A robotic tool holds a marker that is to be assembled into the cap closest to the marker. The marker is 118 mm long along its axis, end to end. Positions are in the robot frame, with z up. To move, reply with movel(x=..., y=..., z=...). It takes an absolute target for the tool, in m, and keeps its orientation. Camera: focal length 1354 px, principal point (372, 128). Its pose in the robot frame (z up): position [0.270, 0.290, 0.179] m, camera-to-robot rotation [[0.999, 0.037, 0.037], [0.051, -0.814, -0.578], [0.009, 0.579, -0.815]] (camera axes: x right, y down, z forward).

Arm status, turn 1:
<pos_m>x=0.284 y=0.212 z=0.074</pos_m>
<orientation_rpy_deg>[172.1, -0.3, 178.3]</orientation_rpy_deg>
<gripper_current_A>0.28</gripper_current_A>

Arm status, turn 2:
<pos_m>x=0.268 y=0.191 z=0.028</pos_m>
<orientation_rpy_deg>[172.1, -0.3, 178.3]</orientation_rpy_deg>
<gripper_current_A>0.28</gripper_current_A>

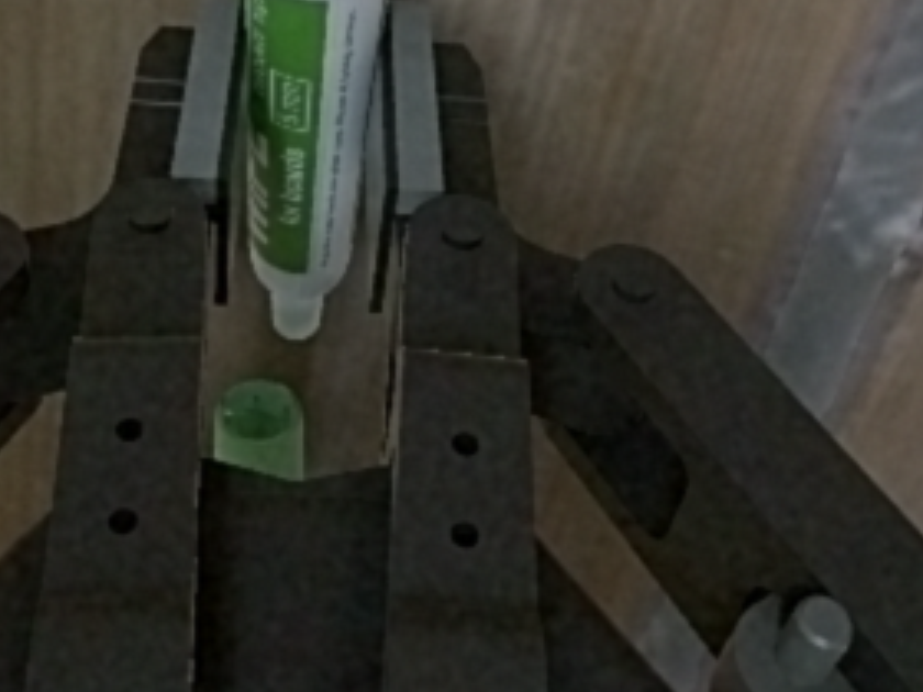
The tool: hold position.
movel(x=0.268, y=0.191, z=0.028)
